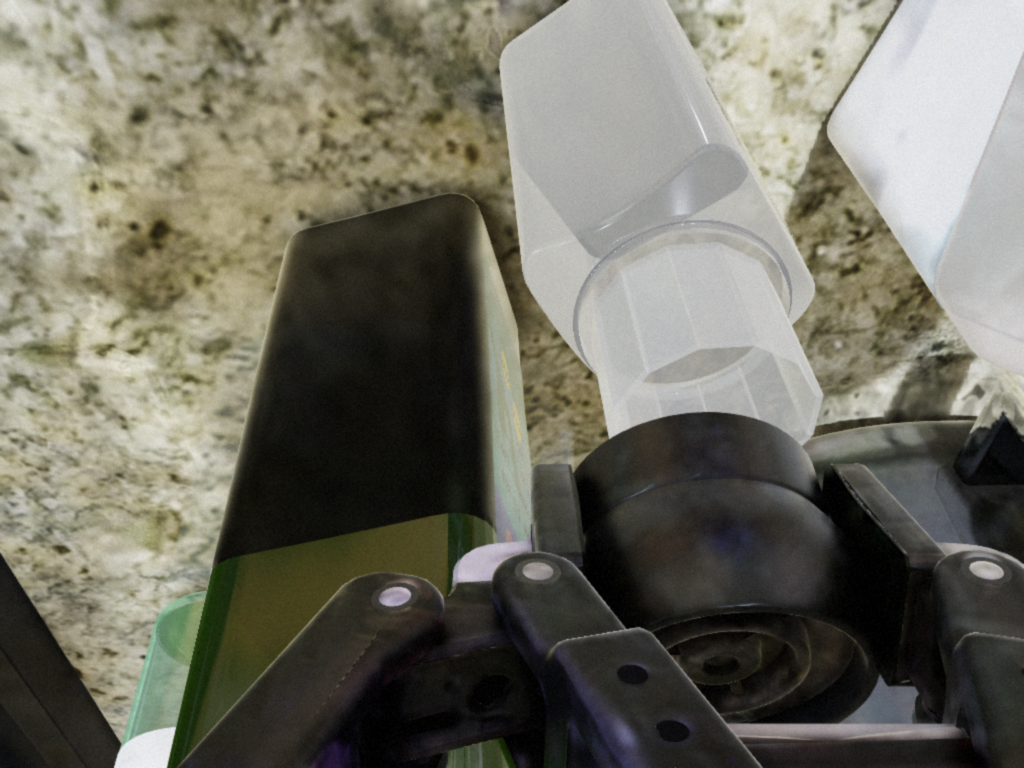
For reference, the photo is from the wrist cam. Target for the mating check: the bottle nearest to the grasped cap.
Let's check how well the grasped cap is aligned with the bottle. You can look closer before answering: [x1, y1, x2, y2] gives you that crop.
[400, 208, 960, 768]
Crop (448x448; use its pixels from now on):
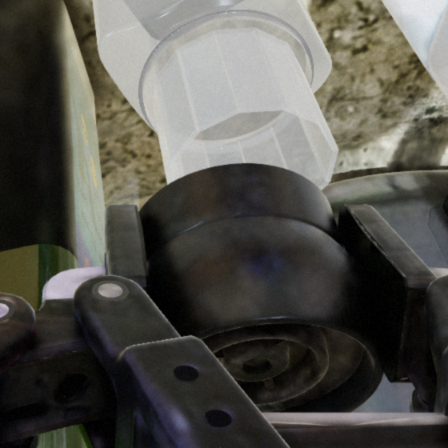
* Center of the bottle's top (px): [252, 171]
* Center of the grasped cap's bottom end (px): [230, 233]
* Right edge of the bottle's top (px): [337, 148]
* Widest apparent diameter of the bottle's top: 171 px
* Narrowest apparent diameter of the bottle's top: 116 px
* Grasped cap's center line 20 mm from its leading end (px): [244, 304]
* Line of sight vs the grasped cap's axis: 51.1°
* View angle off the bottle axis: 46.5°
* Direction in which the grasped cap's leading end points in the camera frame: [-0.02, -0.68, 0.73]
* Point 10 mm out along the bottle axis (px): [261, 201]
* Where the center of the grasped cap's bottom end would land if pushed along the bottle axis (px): [219, 194]

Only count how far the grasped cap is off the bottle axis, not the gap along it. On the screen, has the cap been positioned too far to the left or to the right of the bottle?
It has been positioned too far to the left.

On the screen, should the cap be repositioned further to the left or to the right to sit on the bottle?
It should be repositioned further to the right.

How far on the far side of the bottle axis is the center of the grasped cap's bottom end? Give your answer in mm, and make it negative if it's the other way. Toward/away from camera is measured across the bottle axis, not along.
4.8

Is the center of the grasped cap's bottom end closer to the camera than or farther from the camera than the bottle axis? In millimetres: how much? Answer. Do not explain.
4.8 mm farther

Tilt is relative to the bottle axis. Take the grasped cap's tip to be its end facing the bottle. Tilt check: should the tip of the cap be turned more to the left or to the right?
left

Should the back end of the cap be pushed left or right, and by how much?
Right, 2.5°

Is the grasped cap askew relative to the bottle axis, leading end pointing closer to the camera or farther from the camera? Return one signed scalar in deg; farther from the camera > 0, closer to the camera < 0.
-0.4
